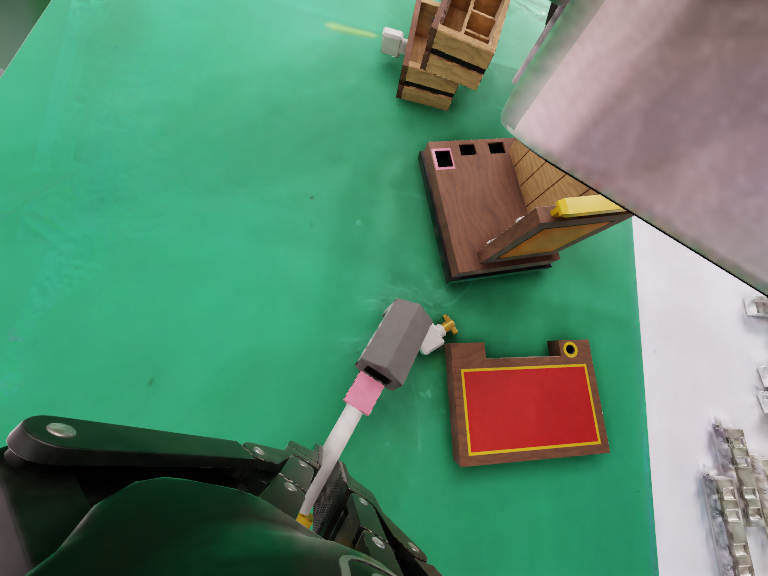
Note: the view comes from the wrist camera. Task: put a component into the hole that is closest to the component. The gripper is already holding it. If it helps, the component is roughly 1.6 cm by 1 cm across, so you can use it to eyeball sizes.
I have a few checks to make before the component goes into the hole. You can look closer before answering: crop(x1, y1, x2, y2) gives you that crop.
crop(290, 320, 450, 480)
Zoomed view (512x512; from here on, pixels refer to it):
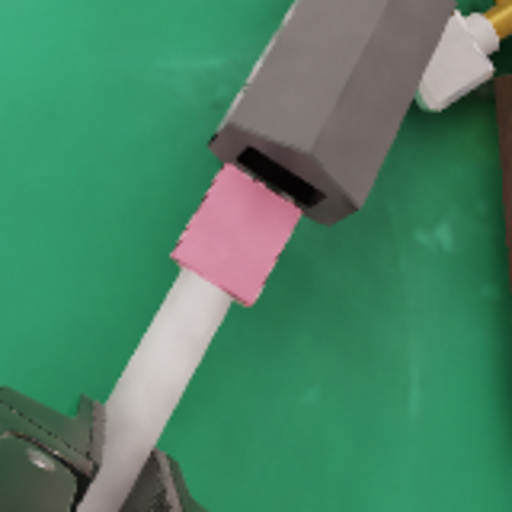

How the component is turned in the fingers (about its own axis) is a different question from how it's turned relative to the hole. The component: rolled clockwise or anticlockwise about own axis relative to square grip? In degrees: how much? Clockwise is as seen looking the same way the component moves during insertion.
Anticlockwise, 4°

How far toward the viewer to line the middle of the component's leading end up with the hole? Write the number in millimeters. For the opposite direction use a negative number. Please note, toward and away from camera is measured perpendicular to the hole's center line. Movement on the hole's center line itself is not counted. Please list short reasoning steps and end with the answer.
Leading end at [261, 188], hole at [280, 177]
Gap along the axis ≈ 3.7 mm
Pushed straight in, it lands at [270, 170]
Its miss has a component of 1.2 px toward the viewer
Scale that way ≈ 1.93 px/mm
Offset = 1.2 / 1.93 = 0.6 mm
Answer: -0.6

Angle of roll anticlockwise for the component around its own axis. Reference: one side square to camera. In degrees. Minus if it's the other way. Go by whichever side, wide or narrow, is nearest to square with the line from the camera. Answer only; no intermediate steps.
-3

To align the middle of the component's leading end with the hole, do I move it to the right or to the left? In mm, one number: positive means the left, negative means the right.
-2.1

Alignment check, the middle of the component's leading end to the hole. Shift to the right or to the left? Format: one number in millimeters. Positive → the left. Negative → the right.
-2.1

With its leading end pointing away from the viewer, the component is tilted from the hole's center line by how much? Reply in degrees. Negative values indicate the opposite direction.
-10

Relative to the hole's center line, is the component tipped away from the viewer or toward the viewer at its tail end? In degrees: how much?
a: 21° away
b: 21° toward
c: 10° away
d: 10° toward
c

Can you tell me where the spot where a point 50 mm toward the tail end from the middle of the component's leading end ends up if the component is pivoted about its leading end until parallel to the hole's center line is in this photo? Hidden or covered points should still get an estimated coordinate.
[100, 481]

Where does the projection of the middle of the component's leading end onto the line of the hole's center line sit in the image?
[270, 195]
